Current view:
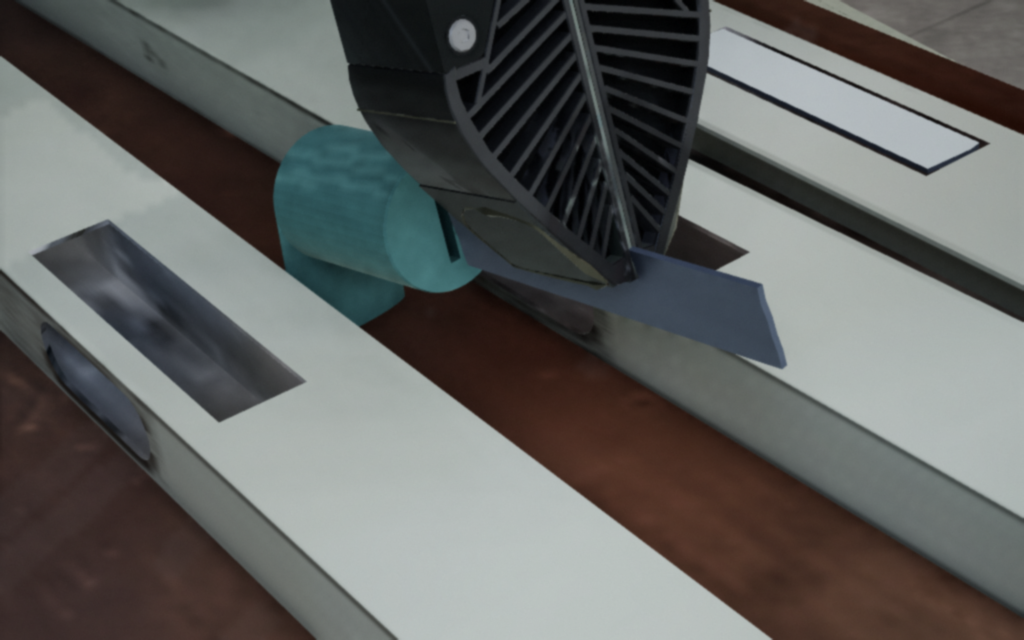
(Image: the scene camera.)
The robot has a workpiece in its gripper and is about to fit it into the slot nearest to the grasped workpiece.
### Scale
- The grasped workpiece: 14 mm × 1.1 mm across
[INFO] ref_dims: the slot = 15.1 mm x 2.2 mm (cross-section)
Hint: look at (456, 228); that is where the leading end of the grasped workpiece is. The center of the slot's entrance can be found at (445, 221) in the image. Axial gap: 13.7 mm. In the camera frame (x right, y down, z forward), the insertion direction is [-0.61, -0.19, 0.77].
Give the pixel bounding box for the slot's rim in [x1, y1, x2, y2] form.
[430, 179, 460, 263]
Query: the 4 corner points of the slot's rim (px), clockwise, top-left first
(430, 184), (440, 179), (460, 258), (451, 263)
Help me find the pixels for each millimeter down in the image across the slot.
5.7
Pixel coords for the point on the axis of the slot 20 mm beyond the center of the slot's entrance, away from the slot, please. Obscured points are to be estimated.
(515, 239)
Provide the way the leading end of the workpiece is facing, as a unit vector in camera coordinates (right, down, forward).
[-0.61, -0.22, 0.76]
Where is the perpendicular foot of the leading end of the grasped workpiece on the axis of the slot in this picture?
(492, 234)
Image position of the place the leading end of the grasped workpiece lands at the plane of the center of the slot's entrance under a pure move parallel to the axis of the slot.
(410, 216)
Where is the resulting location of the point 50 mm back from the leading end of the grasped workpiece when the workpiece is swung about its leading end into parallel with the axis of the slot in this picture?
(652, 279)
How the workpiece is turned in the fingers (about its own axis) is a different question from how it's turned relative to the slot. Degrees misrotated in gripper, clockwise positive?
-9°
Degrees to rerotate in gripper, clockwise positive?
+9°
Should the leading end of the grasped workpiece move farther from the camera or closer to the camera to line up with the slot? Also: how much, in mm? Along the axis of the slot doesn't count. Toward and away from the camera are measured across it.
Farther, 7.7 mm
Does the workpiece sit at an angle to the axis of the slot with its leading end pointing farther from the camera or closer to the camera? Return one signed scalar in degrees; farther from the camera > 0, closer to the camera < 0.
-1
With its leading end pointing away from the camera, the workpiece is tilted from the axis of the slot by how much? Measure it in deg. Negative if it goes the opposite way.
-1
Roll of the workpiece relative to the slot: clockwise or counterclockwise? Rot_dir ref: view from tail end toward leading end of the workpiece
Counterclockwise
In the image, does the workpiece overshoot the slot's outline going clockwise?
No.
